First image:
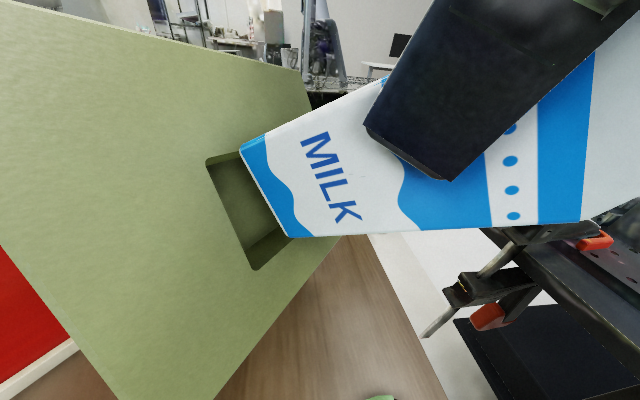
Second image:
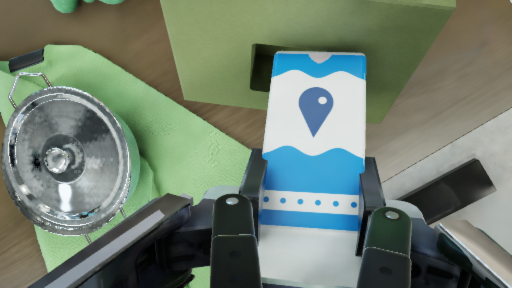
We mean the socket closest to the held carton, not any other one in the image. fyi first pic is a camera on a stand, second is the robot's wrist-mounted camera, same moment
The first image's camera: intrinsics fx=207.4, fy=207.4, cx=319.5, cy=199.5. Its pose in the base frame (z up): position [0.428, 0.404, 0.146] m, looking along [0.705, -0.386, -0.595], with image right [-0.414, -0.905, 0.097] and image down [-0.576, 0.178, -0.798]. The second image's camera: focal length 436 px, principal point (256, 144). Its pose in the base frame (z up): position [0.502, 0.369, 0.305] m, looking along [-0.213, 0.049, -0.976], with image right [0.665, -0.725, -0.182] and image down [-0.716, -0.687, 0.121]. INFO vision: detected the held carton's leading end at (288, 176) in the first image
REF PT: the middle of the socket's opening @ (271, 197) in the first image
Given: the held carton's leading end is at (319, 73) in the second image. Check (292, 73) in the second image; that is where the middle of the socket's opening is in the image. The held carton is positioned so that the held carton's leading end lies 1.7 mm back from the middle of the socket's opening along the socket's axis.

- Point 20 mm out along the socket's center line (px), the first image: (312, 188)
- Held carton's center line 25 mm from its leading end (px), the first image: (340, 162)
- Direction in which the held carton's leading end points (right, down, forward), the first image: [-0.83, 0.14, 0.54]
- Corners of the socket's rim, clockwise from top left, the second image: (251, 42), (343, 53), (327, 99), (249, 90)
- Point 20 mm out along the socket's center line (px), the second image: (288, 110)
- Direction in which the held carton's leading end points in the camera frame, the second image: [0.11, -0.91, 0.39]
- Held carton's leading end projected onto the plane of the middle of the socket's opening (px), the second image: (319, 70)
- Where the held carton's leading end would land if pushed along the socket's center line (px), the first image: (285, 176)

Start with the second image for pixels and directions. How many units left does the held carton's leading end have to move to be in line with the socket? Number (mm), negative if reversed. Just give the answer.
12.4

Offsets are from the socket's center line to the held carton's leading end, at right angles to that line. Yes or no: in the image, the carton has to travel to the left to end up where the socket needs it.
Yes

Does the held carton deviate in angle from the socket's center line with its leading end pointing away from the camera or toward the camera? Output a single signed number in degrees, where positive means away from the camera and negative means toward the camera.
-1

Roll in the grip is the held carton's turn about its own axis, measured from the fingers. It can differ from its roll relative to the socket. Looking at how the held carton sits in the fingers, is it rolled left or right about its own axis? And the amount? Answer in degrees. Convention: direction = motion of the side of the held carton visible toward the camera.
Left, 4°

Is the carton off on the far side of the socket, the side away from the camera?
No

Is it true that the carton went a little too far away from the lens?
No

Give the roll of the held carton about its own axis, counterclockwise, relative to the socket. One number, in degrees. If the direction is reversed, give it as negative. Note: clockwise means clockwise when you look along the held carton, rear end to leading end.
10

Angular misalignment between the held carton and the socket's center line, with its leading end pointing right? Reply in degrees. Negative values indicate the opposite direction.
-1
